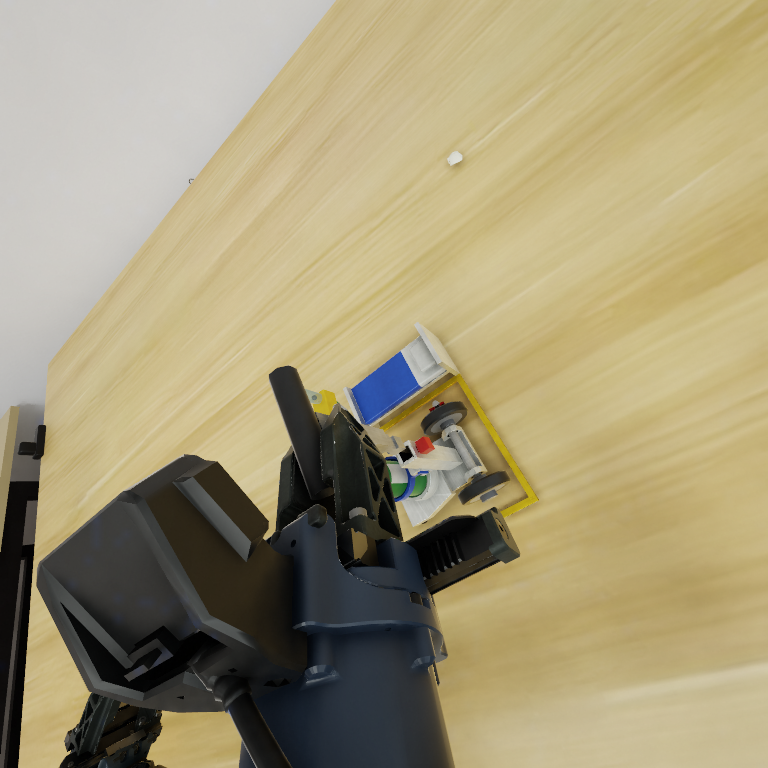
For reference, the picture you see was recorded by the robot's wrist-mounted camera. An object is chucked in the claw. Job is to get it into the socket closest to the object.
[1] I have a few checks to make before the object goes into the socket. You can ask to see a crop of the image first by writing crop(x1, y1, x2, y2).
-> crop(340, 400, 440, 500)
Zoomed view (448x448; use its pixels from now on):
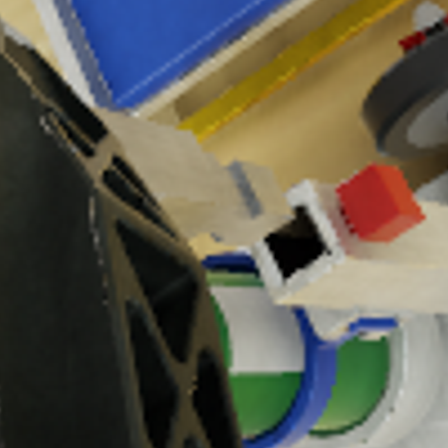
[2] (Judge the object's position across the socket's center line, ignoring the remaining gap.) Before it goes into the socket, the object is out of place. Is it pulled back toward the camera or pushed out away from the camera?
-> Pulled back
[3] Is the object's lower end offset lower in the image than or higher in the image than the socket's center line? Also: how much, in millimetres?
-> higher, 5 mm
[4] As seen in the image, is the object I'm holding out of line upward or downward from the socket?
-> upward
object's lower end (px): (269, 209)
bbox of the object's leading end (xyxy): [240, 176, 298, 242]
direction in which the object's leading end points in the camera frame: [0.45, 0.23, 0.86]
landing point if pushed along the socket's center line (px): (321, 216)
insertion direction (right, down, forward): [0.53, 0.22, 0.82]
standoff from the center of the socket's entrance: 17 mm
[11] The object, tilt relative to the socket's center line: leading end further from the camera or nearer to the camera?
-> further
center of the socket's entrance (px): (289, 241)
